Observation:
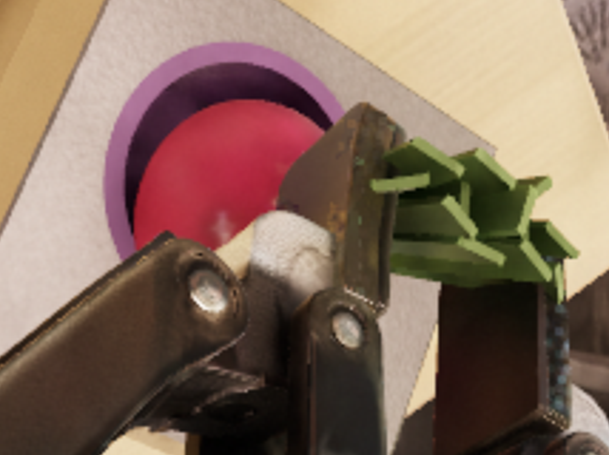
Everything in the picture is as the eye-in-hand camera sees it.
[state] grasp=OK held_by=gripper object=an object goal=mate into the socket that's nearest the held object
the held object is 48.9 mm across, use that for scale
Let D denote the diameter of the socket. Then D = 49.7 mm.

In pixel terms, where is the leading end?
(252, 228)
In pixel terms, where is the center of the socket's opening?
(245, 192)
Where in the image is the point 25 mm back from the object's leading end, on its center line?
(320, 223)
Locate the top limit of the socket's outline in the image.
(227, 61)
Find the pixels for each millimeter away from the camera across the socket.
4.6
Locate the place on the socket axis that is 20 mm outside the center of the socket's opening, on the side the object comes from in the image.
(301, 183)
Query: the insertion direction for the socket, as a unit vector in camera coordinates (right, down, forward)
[-0.54, 0.03, 0.84]
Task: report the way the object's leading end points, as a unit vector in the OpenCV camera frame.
[-0.51, 0.01, 0.86]
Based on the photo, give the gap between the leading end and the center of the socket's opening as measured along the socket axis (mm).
0.9
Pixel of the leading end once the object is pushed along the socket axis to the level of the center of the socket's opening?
(250, 228)
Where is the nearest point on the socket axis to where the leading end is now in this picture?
(247, 191)
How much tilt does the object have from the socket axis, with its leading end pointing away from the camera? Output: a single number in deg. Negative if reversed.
2
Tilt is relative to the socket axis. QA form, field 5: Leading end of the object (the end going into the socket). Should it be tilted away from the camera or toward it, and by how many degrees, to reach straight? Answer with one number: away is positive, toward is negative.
-2°
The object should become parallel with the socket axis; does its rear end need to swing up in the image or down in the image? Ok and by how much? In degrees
1° up
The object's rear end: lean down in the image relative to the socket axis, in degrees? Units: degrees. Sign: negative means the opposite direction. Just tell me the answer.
1
